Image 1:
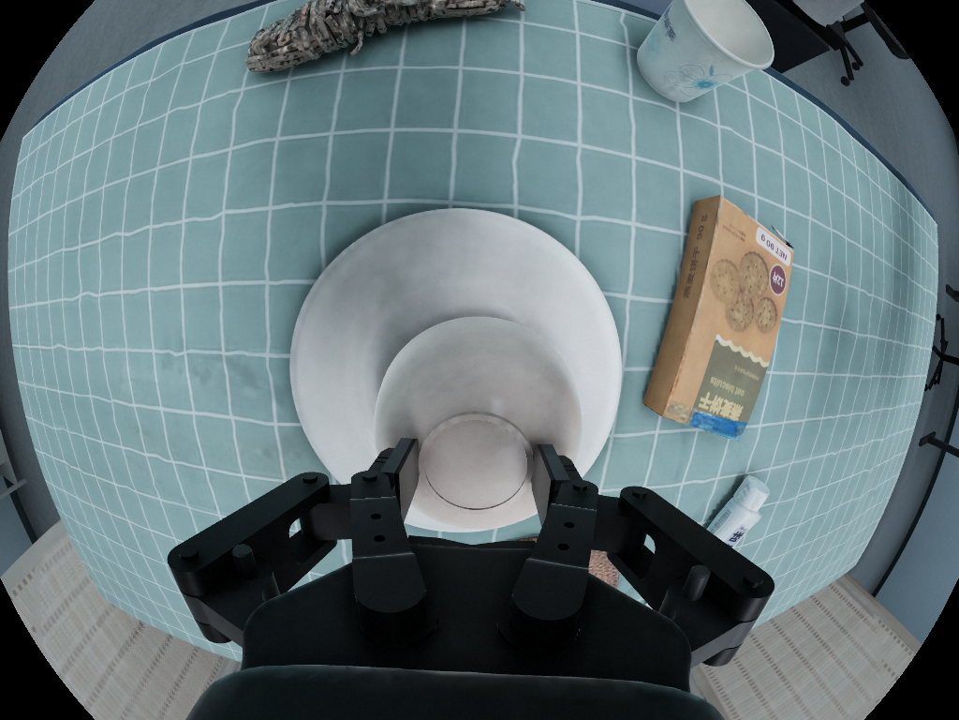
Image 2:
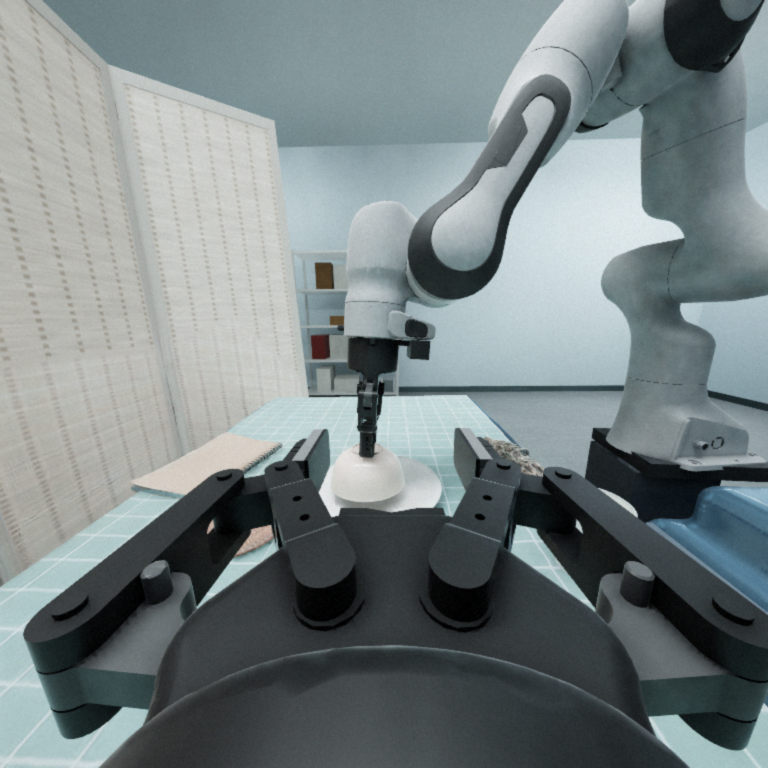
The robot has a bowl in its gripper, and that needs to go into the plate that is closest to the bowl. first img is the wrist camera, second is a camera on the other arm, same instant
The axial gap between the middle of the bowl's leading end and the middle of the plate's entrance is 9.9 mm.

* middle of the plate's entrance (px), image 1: (457, 388)
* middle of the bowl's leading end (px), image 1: (478, 419)
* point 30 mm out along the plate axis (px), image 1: (458, 405)
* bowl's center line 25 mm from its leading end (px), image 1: (477, 437)
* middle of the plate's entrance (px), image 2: (378, 483)
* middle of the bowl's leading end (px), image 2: (367, 482)
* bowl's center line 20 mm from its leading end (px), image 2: (367, 470)
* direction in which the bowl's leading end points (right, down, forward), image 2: [0.01, 0.99, 0.14]
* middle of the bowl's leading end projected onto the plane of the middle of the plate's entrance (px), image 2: (367, 487)
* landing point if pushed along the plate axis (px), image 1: (477, 413)
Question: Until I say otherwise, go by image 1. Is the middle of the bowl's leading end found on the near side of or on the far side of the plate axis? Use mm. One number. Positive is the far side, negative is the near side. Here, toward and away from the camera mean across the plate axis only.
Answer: 17.3
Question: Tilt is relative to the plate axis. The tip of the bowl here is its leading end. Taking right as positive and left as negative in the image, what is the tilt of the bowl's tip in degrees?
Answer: 5°
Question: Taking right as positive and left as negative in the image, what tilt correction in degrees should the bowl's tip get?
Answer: -5°
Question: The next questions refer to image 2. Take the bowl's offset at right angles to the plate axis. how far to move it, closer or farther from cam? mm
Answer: farther, 10.8 mm
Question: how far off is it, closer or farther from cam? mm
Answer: closer, 10.8 mm
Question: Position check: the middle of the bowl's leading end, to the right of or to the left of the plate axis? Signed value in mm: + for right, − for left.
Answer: -16.5
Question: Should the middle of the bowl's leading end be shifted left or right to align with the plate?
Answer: right
